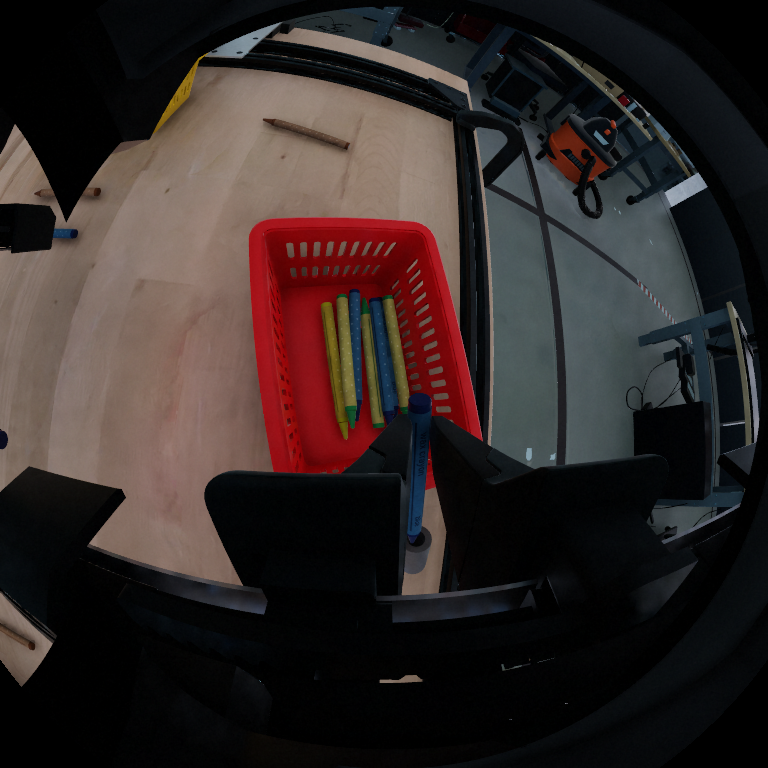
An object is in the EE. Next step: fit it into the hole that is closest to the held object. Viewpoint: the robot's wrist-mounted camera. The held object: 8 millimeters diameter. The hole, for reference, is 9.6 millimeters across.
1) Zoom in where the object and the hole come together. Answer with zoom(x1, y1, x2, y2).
zoom(370, 480, 470, 580)
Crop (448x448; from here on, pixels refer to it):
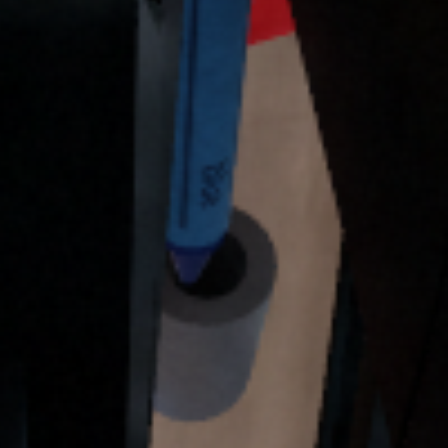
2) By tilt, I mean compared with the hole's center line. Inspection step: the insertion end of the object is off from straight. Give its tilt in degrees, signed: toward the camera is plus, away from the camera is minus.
6°
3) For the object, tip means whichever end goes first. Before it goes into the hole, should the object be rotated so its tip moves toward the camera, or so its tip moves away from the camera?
It should be rotated so its tip moves away from the camera.
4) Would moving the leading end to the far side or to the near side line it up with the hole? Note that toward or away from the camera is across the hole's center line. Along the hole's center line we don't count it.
Far side
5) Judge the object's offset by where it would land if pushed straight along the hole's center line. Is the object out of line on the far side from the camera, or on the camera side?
On the camera side, 2.9 mm.
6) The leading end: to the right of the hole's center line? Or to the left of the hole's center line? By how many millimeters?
Left, 1.9 mm
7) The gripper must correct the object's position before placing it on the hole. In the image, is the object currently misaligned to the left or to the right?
To the left
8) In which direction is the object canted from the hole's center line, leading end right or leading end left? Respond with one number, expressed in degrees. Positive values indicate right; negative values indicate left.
1
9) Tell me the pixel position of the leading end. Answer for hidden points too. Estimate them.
[188, 277]
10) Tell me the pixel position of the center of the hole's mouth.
[207, 262]
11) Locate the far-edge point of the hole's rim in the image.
[211, 227]
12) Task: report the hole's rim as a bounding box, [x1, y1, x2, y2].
[166, 226, 247, 299]
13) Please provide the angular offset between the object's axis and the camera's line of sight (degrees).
29 deg
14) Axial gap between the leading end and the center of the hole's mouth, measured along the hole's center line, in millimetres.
1.8 mm
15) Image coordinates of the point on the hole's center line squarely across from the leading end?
[207, 256]
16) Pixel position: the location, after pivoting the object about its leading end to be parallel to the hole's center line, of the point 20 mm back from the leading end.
[197, 206]
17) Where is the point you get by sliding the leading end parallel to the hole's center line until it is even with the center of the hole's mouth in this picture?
[187, 282]
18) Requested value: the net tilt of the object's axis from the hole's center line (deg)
6 deg
